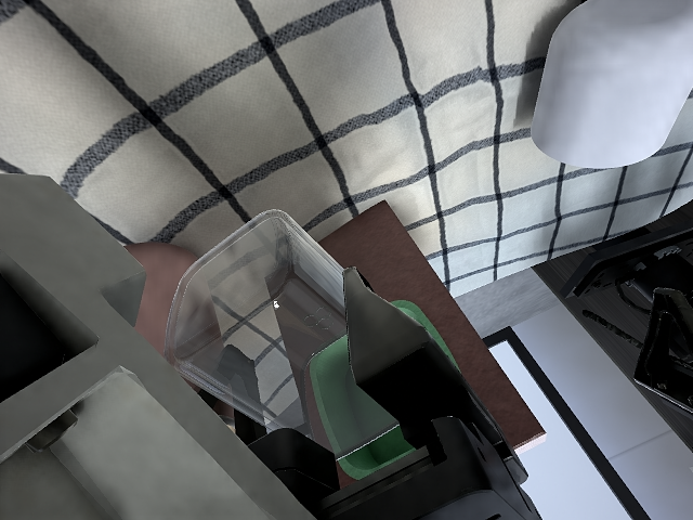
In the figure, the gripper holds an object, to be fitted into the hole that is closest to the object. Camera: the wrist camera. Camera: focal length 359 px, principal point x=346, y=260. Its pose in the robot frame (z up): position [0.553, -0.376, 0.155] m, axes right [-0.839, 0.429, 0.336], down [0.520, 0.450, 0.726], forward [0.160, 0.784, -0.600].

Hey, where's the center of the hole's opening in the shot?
x=381, y=382
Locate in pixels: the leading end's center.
x=356, y=380
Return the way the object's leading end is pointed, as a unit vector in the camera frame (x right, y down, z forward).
[0.54, 0.61, 0.59]
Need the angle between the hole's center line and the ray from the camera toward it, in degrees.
23
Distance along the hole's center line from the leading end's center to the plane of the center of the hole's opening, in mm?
9.6 mm
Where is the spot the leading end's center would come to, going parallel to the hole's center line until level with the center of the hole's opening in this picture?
x=363, y=383
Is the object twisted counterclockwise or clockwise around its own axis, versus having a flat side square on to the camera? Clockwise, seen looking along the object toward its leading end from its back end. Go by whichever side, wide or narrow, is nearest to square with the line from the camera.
clockwise
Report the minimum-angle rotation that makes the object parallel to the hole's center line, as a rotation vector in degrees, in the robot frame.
[-15, 0, -2]
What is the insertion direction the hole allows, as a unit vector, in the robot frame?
[0.00, 1.00, 0.00]
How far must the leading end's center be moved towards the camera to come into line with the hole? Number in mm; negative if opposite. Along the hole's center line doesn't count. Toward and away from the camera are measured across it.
8.9
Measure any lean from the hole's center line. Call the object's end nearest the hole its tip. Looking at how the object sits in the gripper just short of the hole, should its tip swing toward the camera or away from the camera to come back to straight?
Its tip should swing 13° away from the camera.
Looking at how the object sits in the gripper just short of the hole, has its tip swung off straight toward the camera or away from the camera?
Its tip has swung 13° toward the camera.
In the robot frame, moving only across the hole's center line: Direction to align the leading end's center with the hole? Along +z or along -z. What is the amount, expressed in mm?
3.9 mm +z
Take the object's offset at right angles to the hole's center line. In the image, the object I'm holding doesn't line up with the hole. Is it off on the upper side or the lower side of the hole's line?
lower
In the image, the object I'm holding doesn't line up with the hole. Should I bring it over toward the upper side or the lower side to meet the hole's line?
upper
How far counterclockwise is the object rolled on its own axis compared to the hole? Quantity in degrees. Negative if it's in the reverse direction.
1
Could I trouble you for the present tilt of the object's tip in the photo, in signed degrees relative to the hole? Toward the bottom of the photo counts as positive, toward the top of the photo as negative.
+8°
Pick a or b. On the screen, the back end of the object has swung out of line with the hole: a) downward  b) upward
b
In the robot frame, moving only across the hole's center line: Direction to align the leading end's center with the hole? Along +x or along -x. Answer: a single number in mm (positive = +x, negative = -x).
-9.3
